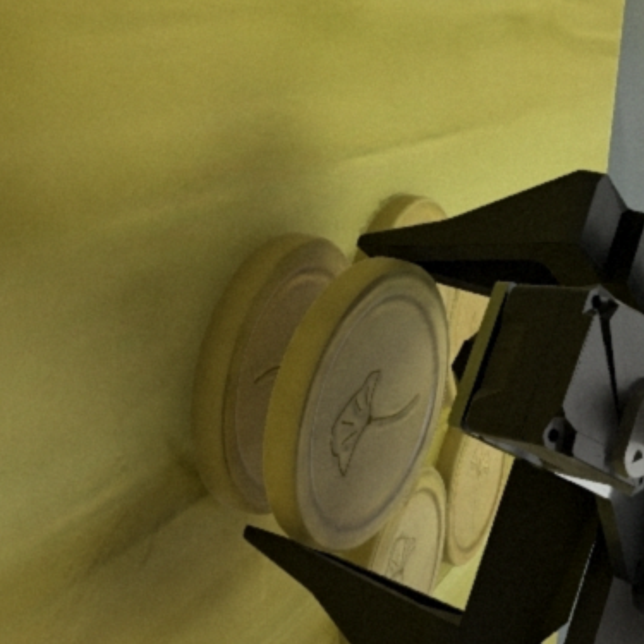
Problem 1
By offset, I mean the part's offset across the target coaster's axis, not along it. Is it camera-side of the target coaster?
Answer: Yes.

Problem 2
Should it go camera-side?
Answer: No.

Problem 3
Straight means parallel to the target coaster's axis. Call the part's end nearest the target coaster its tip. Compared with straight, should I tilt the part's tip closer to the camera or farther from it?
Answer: Closer to the camera.

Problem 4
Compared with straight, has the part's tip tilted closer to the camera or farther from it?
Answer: Farther from the camera.

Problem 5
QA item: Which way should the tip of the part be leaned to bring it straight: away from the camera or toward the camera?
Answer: The tip should be leaned 5° toward the camera.

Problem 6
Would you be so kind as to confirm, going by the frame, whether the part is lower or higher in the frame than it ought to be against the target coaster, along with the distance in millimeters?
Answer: Lower, 3.4 mm

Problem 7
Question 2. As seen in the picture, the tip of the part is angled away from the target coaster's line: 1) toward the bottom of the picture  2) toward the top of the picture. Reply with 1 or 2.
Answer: 2

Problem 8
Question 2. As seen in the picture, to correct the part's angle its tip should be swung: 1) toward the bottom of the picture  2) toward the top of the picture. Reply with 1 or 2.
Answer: 1

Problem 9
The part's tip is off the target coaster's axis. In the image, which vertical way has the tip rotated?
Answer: Up
